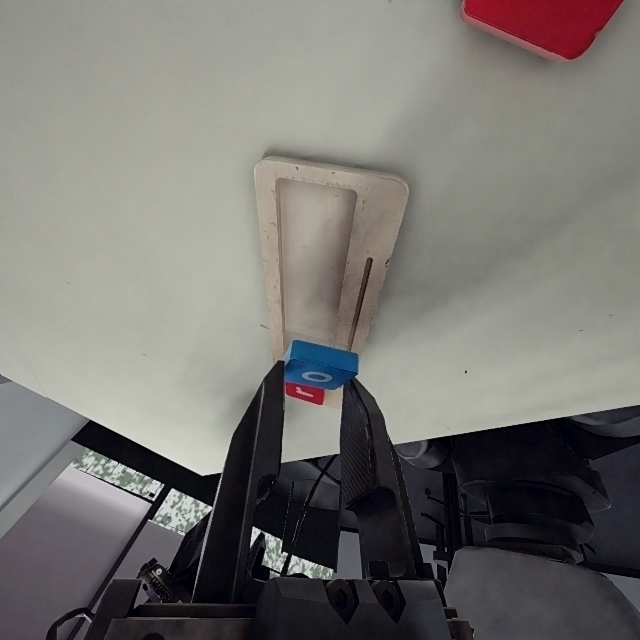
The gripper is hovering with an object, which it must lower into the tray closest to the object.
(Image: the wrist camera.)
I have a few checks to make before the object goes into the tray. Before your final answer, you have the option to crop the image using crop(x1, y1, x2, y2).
crop(160, 110, 530, 480)
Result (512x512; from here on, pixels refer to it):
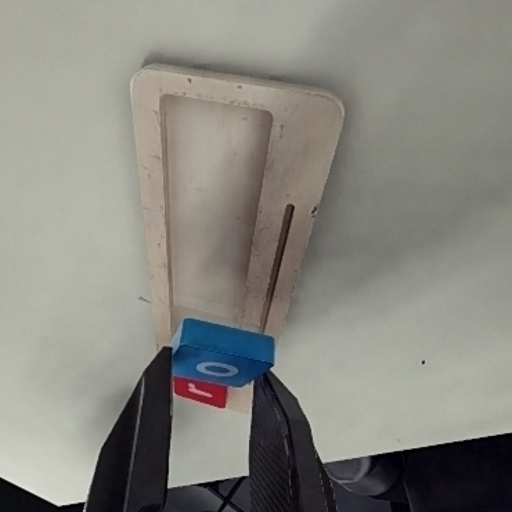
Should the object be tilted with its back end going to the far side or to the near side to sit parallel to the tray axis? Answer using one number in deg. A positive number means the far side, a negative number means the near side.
-11.8
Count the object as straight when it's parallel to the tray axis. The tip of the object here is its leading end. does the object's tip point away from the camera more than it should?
no
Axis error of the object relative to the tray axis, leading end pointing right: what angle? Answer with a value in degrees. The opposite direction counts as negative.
-14.9
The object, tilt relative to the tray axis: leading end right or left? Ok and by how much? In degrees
left, 14.9°
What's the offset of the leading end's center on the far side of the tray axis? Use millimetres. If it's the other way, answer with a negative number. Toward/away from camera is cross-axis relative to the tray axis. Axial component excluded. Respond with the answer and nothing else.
+2.0
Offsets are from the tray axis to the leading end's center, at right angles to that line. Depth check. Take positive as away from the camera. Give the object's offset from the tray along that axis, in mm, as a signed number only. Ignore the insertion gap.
+2.0
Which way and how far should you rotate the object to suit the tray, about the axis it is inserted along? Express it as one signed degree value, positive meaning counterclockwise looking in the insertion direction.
+17.5°
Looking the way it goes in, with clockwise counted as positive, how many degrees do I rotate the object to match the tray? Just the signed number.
-17.5
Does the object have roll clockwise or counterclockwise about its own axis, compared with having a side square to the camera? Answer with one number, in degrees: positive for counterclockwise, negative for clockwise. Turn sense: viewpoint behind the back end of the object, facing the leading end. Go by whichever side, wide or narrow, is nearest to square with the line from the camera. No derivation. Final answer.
-16.1
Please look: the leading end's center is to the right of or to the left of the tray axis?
right
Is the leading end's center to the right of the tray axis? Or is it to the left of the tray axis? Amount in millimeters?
right, 14.9 mm
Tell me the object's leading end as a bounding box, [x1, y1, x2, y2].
[165, 316, 278, 365]
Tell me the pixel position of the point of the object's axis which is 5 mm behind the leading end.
(216, 357)
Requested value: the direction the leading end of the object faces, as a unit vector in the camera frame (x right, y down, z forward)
[0.09, -0.85, 0.52]
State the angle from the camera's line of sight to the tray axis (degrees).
44.3°
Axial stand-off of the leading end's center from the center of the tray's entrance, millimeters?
28.0 mm
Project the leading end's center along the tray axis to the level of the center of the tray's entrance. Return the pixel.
(236, 293)
